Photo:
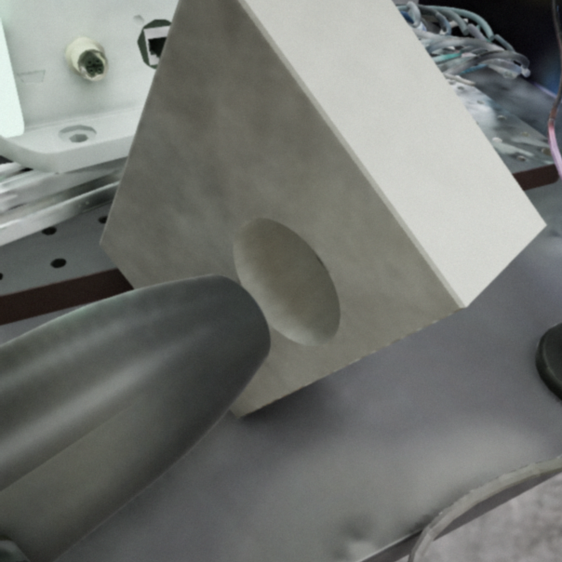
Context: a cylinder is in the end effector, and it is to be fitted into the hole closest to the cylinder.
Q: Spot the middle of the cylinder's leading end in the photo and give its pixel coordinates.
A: [238, 317]

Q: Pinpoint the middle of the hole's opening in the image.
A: [284, 285]

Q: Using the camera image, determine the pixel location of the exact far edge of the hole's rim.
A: [254, 306]

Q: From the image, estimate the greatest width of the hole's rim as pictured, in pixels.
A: 146 px

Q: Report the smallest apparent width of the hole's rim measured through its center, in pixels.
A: 81 px

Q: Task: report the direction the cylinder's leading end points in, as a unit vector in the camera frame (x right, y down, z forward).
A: [0.60, -0.49, 0.63]

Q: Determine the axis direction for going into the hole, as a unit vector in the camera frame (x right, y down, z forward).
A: [0.61, -0.53, 0.59]

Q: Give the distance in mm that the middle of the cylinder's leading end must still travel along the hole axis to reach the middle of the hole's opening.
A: 17 mm

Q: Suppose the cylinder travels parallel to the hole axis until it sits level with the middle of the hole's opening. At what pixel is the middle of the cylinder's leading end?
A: [283, 286]

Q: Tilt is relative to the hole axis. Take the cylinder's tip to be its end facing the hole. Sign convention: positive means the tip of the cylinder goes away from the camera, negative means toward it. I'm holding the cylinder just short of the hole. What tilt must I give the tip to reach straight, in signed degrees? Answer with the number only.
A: -3

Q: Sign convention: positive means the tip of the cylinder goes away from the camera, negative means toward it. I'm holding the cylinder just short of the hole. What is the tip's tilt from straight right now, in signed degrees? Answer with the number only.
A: 3

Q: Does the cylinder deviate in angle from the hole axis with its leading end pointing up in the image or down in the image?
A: down

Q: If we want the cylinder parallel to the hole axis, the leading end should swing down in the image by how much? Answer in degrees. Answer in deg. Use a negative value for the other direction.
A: -2
